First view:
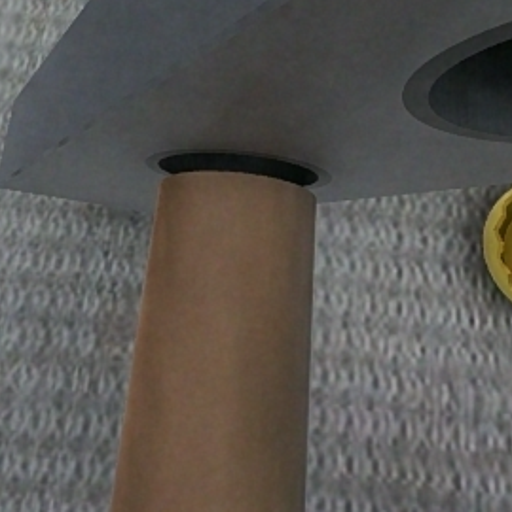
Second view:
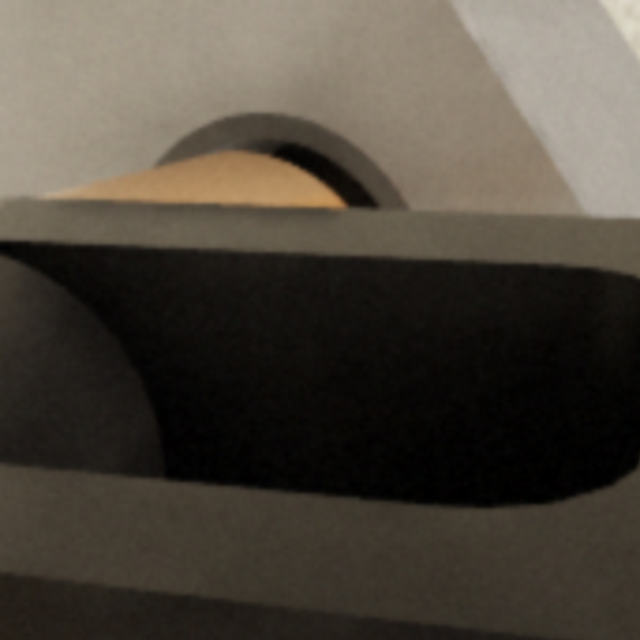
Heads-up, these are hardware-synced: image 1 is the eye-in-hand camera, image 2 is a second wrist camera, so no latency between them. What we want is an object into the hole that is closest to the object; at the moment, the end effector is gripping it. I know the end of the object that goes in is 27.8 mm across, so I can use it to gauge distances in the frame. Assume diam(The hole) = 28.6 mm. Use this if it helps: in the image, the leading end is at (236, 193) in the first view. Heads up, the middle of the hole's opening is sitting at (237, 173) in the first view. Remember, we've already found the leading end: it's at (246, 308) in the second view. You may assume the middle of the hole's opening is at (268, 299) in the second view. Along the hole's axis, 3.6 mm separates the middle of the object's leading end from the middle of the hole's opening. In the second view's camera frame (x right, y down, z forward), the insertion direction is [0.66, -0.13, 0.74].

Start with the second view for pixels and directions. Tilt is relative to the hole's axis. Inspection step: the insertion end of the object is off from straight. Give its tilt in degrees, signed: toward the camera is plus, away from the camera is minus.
-3°
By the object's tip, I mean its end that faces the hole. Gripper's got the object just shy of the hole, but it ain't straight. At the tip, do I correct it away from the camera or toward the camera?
Toward
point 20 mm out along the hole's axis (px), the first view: (227, 288)
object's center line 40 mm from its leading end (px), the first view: (212, 451)
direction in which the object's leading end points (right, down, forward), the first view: [0.10, -0.93, 0.34]
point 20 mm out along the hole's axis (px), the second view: (136, 338)
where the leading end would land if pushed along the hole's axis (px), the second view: (268, 302)
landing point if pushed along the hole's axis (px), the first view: (238, 173)
